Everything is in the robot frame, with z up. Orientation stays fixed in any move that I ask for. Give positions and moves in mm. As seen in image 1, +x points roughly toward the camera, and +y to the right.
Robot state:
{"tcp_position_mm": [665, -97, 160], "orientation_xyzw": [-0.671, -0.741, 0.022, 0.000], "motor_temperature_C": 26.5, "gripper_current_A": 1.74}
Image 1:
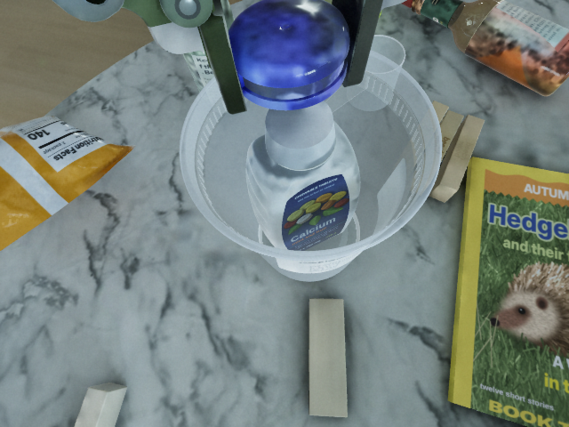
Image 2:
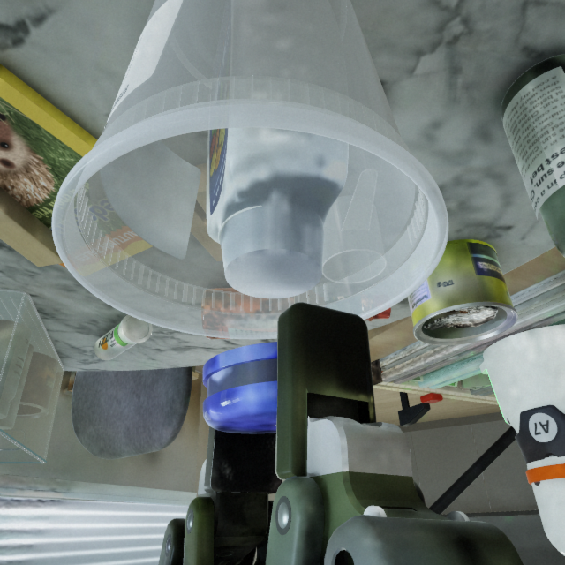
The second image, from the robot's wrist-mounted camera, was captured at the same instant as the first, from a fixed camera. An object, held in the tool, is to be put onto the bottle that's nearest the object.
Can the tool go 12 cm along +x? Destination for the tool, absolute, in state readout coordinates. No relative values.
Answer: [785, -97, 160]
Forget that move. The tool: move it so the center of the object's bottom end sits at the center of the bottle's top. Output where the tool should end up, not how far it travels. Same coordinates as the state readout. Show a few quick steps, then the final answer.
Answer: Now at [665, -97, 160]
Move by [-1, 2, -30]
x: 665 - 1 = 664
y: -97 + 2 = -95
z: 160 - 30 = 130
=> [664, -95, 130]
